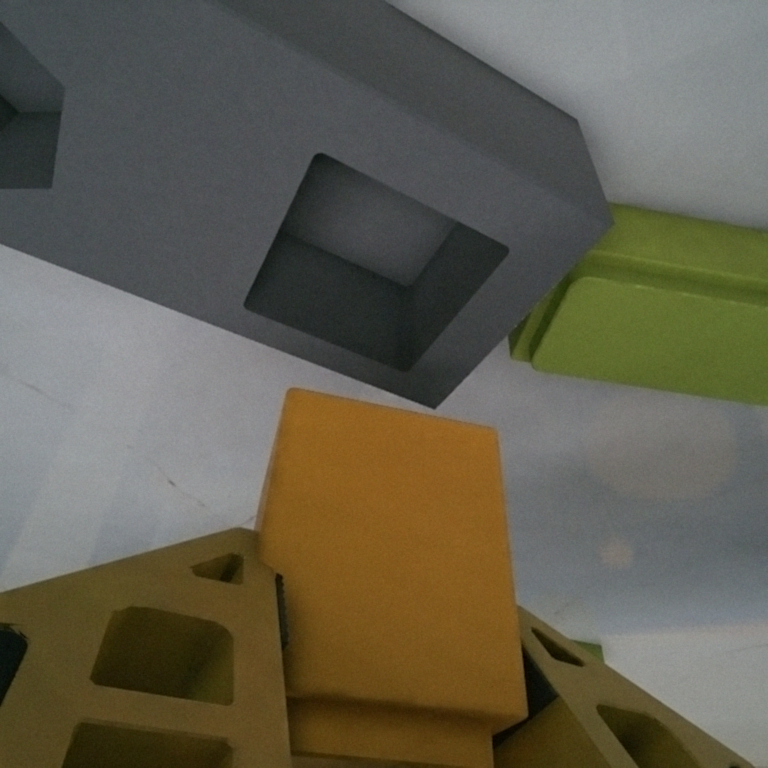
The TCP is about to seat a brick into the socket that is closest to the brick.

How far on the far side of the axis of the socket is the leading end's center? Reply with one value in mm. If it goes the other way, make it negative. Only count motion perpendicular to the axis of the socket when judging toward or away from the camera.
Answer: 18
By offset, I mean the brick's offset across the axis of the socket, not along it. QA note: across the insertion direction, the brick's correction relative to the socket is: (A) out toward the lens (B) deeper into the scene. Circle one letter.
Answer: A
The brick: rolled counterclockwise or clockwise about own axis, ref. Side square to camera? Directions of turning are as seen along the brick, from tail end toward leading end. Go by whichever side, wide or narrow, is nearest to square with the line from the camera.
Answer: clockwise
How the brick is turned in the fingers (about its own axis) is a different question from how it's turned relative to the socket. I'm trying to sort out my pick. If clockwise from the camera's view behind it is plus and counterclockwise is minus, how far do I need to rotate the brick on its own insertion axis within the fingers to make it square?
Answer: 13°
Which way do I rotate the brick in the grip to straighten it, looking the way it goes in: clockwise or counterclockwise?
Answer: clockwise
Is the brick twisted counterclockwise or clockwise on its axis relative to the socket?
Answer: counterclockwise
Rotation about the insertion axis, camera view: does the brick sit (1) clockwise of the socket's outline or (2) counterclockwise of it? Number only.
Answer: 2
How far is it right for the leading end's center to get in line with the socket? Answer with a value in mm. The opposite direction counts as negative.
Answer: -2
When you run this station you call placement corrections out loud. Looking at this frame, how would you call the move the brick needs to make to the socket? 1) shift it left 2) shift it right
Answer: 1
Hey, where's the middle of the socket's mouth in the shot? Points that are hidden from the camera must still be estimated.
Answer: (369, 280)
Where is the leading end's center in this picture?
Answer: (369, 465)
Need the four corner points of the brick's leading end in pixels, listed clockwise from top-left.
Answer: (287, 385), (500, 428), (430, 526), (259, 497)
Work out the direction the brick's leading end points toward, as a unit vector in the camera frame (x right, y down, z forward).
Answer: [0.04, -0.75, 0.66]
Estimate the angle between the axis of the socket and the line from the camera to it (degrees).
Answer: 39 degrees
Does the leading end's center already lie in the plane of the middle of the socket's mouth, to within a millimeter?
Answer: no
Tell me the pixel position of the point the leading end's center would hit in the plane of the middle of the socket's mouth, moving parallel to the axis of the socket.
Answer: (377, 354)
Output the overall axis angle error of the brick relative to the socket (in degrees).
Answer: 1 degree
